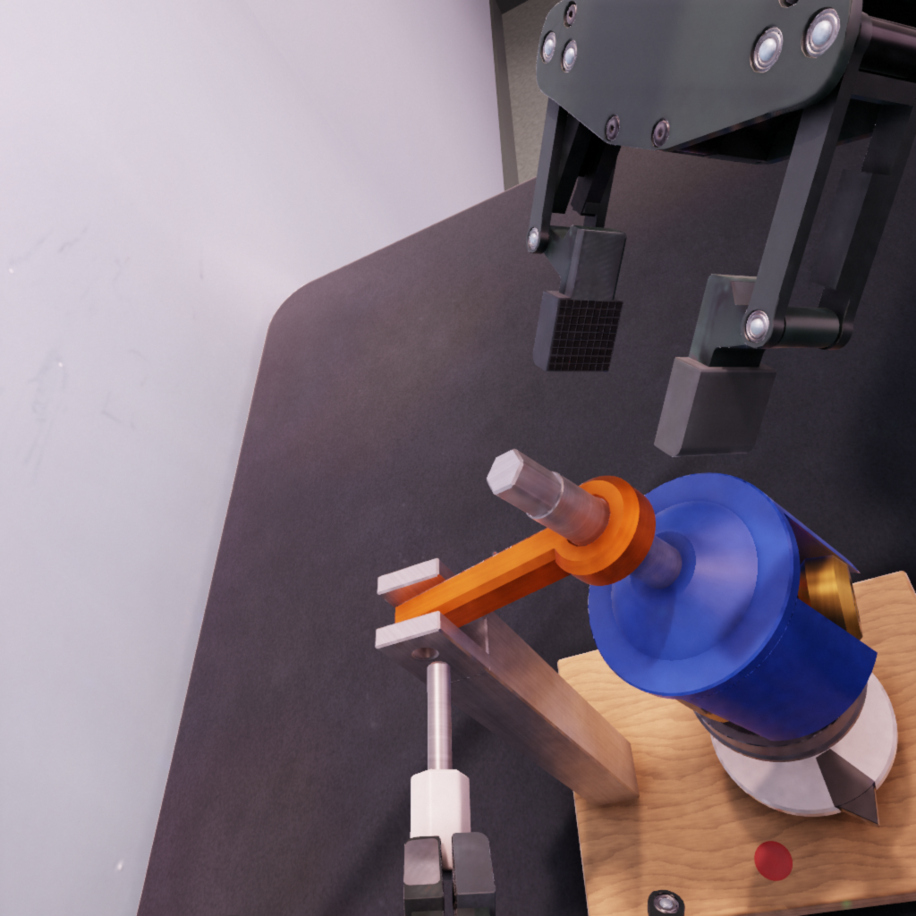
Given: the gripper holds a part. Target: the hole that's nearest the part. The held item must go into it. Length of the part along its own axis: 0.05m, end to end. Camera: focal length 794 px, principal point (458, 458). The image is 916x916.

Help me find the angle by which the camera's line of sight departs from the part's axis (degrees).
69°

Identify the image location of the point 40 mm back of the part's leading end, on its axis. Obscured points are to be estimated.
(440, 828)

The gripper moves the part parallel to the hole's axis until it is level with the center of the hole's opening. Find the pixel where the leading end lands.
(438, 646)

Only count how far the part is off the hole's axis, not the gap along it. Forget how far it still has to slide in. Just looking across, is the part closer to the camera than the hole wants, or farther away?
closer

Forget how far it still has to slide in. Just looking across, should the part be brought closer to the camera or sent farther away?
farther away

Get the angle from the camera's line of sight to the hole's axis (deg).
64°

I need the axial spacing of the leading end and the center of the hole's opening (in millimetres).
5.2 mm

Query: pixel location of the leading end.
(438, 664)

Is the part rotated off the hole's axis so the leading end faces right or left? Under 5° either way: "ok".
ok

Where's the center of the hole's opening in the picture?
(425, 653)

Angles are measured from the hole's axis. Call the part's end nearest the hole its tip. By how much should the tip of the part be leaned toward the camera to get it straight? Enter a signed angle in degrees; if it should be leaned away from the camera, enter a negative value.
-4°

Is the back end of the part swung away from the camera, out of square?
Yes

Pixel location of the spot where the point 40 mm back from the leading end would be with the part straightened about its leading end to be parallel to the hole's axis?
(440, 825)

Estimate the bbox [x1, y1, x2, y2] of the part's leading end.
[427, 659, 450, 668]
